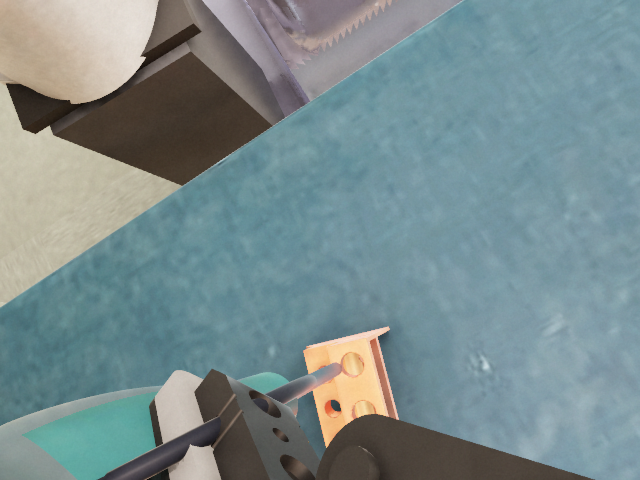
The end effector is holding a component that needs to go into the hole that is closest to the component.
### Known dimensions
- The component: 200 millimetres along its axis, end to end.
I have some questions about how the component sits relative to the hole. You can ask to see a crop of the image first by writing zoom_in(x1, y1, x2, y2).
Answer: zoom_in(300, 310, 400, 410)
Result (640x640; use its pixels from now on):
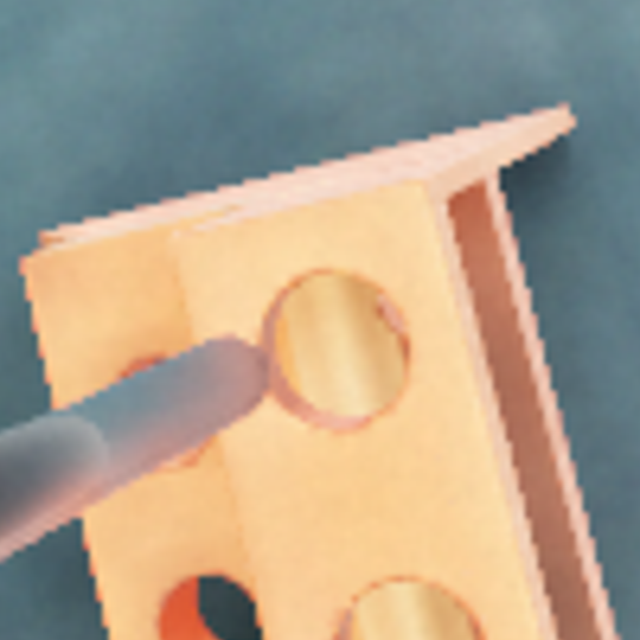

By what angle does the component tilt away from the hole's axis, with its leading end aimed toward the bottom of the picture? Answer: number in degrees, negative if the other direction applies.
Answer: +1

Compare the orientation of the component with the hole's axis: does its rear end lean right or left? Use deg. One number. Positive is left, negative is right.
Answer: +1

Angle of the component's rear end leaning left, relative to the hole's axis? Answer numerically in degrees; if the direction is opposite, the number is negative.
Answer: +1

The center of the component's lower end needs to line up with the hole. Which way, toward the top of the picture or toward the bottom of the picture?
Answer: down

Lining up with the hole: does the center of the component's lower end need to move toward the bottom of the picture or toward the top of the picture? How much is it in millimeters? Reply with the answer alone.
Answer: 4 mm down

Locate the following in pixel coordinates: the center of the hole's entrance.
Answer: [332, 351]

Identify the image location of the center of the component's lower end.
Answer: [257, 362]

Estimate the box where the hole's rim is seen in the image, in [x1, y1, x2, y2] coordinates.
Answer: [257, 273, 407, 429]

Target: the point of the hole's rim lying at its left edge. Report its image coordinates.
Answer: [257, 349]

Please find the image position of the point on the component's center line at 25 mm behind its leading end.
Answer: [170, 407]

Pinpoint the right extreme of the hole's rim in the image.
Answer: [408, 353]

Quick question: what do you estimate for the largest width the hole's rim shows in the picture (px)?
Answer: 157

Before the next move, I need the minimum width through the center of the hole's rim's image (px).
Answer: 147

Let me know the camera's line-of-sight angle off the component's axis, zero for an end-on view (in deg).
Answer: 14

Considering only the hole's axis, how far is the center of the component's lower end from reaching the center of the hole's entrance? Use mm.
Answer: Hard to tell from nearly end-on: probably 15 to 46 mm. A side view would settle it.

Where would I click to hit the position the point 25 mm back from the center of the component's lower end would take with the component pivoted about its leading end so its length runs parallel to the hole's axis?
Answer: [177, 412]

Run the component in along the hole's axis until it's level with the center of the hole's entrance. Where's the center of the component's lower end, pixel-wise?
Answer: [352, 302]
